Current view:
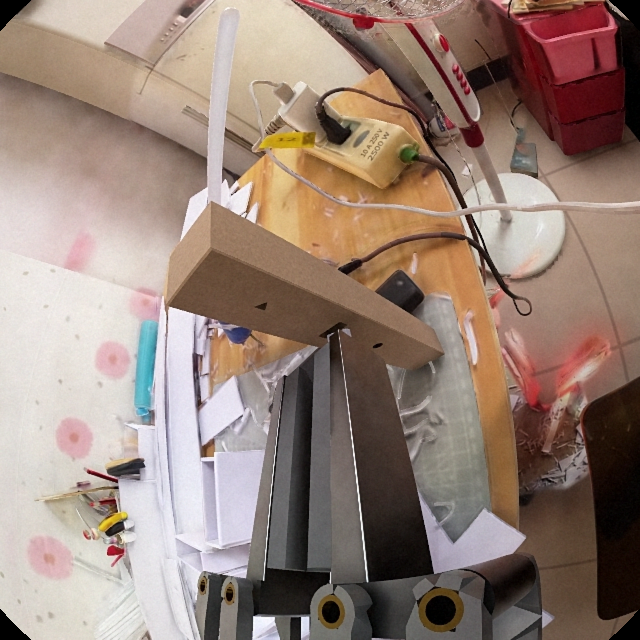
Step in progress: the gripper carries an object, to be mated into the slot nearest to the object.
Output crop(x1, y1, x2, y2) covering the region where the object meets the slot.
crop(280, 270, 380, 370)
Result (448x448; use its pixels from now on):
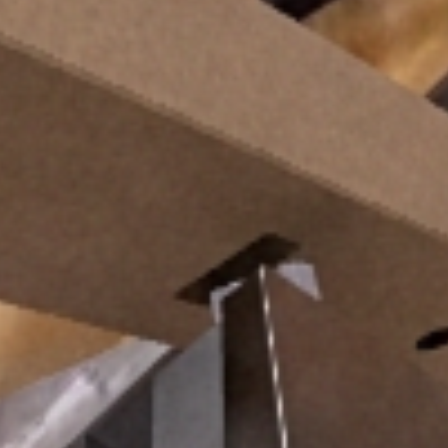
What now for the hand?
Swing the object's rear end 5.1 deg to the right and 14.6 deg toward the viewer, pivoting on its leading end. Shift the object 1.6 mm to the left and 0.8 mm away from the viewer. Then guide it straight in.
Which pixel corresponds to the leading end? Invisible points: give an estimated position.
(260, 277)
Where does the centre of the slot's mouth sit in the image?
(237, 271)
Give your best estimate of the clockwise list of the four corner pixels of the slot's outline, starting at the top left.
(169, 296), (268, 232), (304, 246), (208, 307)
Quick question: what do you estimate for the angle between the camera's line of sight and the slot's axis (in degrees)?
63.4
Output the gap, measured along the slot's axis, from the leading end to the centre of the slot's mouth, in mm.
1.5
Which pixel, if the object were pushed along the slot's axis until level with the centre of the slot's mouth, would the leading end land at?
(254, 261)
